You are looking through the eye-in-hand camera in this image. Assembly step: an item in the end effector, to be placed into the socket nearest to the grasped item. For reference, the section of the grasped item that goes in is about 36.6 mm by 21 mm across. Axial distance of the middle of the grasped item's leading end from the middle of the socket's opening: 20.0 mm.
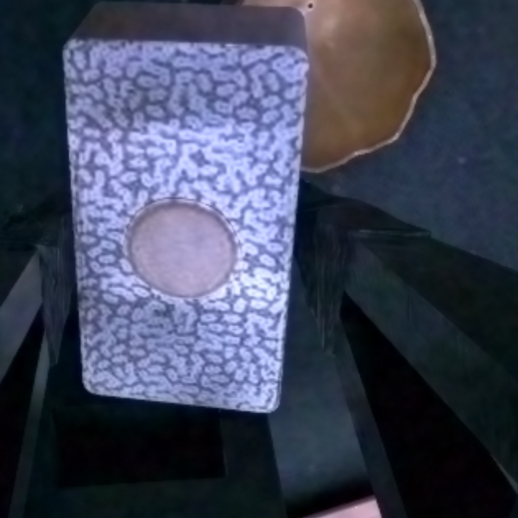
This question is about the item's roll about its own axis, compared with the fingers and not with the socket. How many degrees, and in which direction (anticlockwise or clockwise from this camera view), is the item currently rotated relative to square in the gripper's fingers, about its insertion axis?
8°, clockwise

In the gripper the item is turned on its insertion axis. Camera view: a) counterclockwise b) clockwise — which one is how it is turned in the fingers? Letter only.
b

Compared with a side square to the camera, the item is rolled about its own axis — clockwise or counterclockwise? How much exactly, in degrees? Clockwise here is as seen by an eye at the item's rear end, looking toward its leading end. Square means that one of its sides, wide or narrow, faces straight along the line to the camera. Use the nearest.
Clockwise, 5°

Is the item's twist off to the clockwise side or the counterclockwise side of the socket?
clockwise

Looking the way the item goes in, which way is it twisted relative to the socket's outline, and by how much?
Clockwise, 9°

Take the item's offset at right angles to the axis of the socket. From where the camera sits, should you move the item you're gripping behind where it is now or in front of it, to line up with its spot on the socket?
Behind

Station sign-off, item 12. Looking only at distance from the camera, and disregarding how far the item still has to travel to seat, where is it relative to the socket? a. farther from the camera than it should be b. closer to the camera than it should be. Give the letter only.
b
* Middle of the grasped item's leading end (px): [184, 367]
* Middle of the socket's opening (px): [134, 440]
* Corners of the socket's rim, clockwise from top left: [51, 407], [218, 395], [228, 476], [40, 488]
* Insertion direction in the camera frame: [0.12, 0.87, 0.47]
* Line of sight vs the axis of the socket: 43°
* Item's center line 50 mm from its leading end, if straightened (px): [160, 142]
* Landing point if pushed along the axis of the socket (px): [191, 439]
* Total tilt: 5°
